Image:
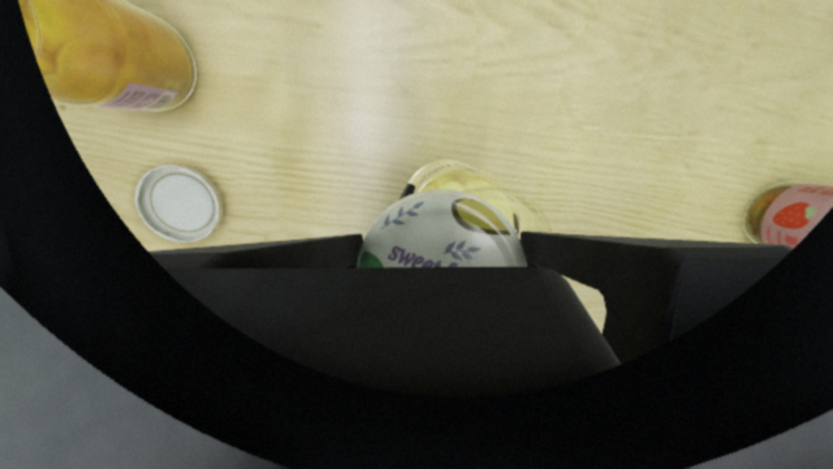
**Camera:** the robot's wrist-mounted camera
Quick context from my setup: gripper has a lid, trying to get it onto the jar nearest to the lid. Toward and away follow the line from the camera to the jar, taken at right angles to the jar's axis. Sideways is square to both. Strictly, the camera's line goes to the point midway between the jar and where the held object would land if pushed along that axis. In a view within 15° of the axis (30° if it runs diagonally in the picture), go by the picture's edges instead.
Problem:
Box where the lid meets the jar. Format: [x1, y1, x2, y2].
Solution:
[250, 59, 660, 469]
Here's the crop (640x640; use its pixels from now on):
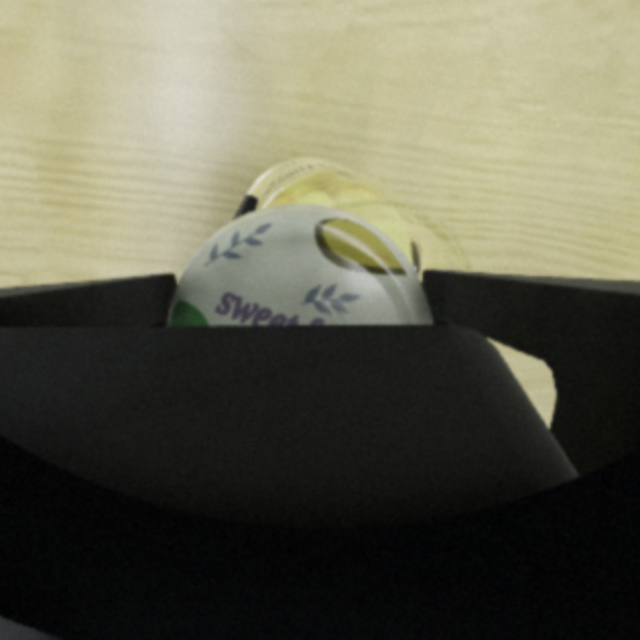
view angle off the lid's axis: 22°
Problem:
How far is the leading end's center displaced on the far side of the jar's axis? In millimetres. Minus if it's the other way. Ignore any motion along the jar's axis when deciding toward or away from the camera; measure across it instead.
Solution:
-11.6
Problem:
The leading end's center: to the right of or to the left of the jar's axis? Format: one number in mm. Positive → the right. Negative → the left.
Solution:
-18.6
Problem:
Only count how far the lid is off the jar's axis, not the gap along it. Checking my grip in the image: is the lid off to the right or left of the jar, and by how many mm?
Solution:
Left, 18.6 mm
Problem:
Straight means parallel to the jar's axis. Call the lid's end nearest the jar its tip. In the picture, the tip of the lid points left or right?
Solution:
right
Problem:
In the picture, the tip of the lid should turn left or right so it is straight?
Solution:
left
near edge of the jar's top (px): (328, 226)
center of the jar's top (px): (378, 315)
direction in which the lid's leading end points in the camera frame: [0.09, -0.28, 0.96]
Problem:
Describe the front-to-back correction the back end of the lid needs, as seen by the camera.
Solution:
Leaning away from the camera
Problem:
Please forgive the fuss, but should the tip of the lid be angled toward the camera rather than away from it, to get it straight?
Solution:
Yes
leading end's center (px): (297, 329)
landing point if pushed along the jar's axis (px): (292, 316)
